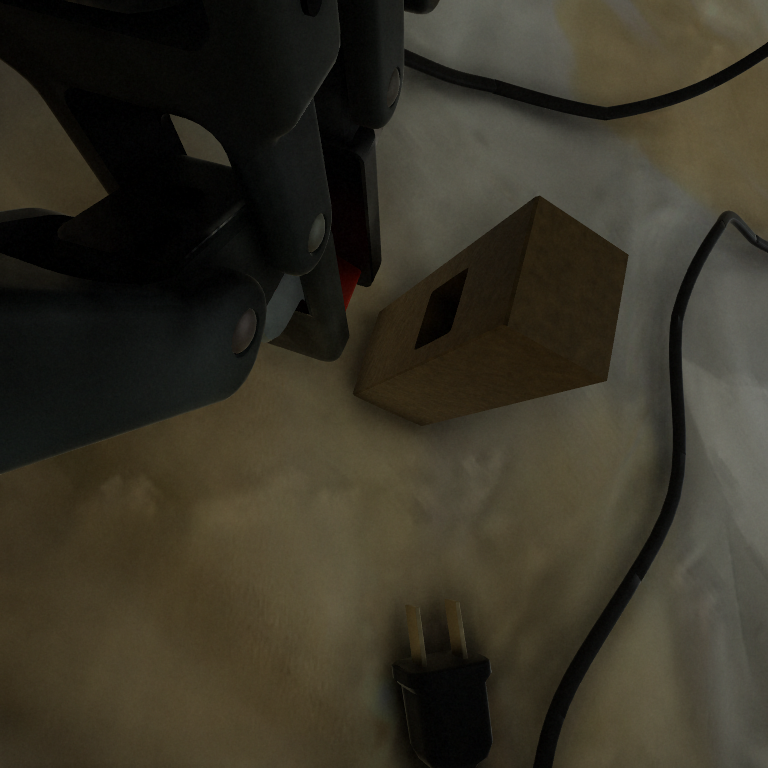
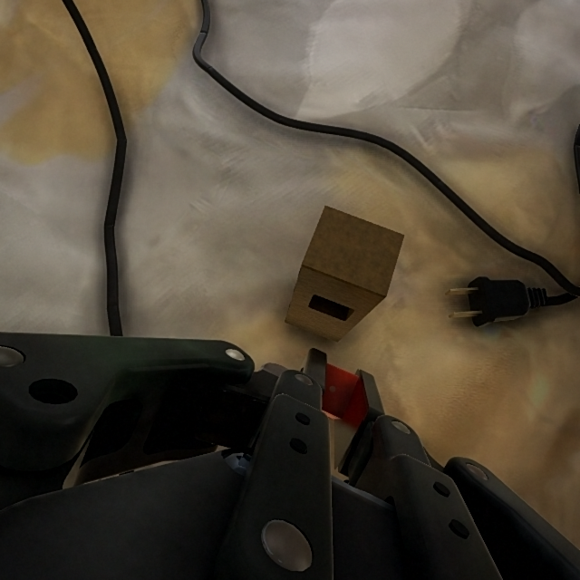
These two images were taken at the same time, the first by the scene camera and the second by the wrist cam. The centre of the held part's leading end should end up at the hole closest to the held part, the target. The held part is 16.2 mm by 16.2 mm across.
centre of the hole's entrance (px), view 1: [440, 310]
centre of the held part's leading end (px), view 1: [338, 311]
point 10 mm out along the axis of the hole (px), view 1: [404, 290]
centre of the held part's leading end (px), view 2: [340, 372]
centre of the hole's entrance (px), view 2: [330, 308]
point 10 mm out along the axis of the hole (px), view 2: [322, 331]
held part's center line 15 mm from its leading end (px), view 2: [325, 409]
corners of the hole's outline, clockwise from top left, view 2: [313, 293], [355, 310], [345, 321], [307, 306]
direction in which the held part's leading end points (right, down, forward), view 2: [0.42, -0.85, 0.34]
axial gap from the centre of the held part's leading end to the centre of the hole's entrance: 22.5 mm
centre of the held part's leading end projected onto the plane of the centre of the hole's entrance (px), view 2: [357, 319]
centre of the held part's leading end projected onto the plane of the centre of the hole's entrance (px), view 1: [426, 354]
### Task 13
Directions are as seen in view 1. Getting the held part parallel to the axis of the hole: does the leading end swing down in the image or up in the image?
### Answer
up
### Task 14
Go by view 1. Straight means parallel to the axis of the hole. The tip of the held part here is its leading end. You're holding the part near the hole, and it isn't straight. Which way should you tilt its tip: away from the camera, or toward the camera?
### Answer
away
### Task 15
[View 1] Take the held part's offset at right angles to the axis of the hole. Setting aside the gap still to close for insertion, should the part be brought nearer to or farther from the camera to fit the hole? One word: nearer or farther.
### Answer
farther
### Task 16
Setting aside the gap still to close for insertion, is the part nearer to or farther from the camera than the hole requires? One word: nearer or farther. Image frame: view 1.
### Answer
nearer
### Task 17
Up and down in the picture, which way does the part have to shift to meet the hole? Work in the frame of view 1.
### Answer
Up
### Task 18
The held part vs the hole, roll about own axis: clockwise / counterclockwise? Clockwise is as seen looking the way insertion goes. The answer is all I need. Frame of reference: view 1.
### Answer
counterclockwise
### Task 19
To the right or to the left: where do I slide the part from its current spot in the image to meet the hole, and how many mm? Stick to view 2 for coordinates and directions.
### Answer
To the left, 11.5 mm
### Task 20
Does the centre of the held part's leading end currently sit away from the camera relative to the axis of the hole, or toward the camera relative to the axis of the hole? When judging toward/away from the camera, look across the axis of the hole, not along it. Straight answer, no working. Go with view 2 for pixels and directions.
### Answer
away
